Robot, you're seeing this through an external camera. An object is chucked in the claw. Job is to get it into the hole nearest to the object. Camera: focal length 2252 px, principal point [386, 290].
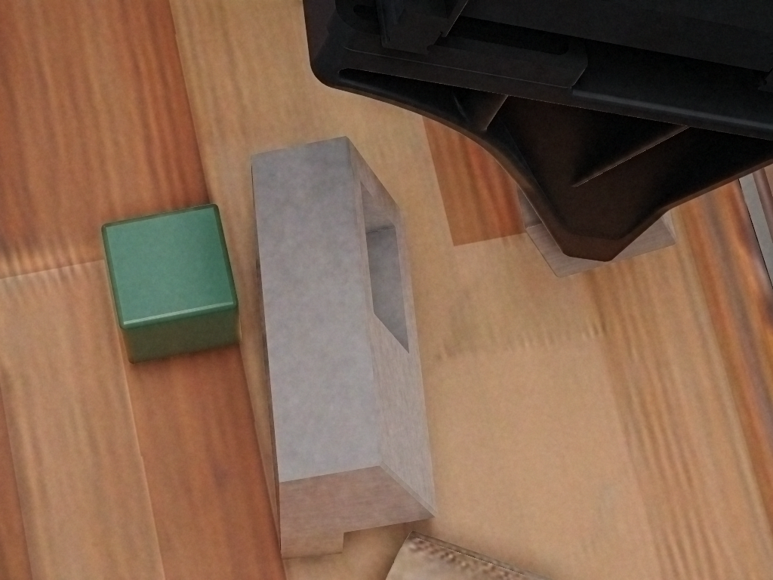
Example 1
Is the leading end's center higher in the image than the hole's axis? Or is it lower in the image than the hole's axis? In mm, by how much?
9.7 mm higher

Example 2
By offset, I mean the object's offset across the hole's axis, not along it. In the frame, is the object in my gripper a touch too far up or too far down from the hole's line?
up

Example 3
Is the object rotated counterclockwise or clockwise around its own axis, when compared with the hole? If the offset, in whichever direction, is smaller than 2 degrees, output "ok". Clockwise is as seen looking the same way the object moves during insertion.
Clockwise

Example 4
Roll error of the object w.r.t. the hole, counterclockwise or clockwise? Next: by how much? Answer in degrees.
5.2 degrees clockwise

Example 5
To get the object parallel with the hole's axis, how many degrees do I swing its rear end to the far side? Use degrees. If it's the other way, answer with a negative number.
1.2

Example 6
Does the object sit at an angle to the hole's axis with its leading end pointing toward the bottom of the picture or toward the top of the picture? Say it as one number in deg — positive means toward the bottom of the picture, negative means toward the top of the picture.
5.9

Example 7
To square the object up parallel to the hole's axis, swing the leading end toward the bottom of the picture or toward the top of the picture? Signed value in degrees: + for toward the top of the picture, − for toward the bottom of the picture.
5.9

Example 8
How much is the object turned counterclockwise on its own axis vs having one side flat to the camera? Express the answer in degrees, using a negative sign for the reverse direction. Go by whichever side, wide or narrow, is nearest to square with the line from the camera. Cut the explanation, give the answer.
-28.2

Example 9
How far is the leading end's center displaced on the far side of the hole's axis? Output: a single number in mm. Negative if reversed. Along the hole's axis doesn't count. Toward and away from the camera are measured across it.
1.3

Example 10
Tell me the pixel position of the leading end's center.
[528, 198]

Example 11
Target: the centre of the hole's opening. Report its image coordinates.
[385, 268]

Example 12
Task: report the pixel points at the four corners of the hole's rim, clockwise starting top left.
[359, 179], [395, 227], [409, 354], [373, 313]

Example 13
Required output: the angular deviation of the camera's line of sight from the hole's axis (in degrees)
78.1

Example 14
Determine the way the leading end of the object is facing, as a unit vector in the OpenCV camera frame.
[-0.93, 0.28, 0.23]

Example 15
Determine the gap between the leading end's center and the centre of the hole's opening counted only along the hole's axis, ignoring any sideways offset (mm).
36.0

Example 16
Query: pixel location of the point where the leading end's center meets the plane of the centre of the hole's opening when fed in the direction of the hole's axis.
[378, 227]

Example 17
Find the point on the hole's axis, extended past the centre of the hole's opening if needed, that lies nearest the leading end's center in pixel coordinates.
[535, 240]
